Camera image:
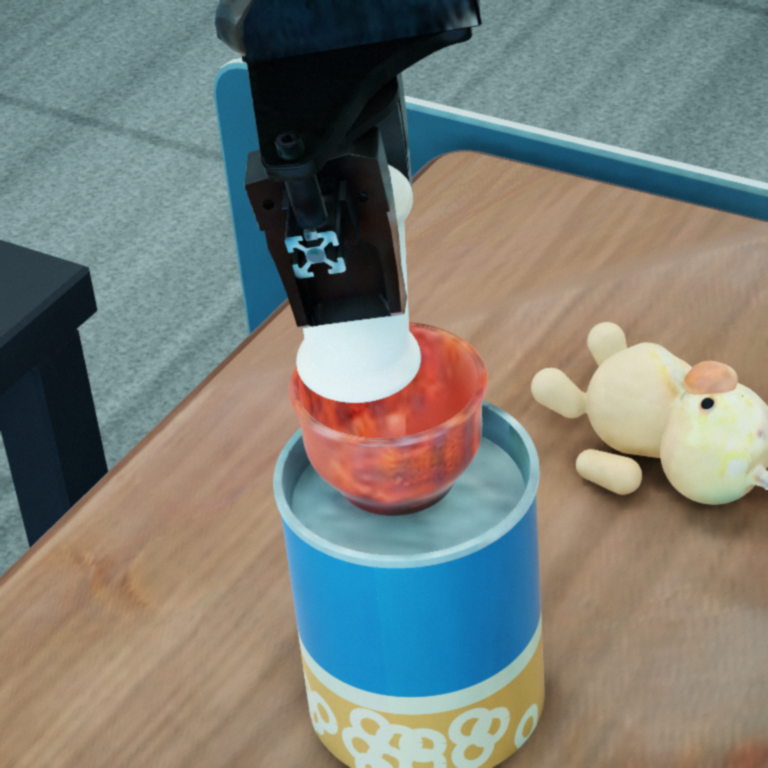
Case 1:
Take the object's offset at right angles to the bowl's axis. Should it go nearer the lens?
Yes
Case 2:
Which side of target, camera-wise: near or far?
Far.
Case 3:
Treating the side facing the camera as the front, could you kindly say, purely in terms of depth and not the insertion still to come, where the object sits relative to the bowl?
Behind it
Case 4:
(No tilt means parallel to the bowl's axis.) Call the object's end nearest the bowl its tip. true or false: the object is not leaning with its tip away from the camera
false
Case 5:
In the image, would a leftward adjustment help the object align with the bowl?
No
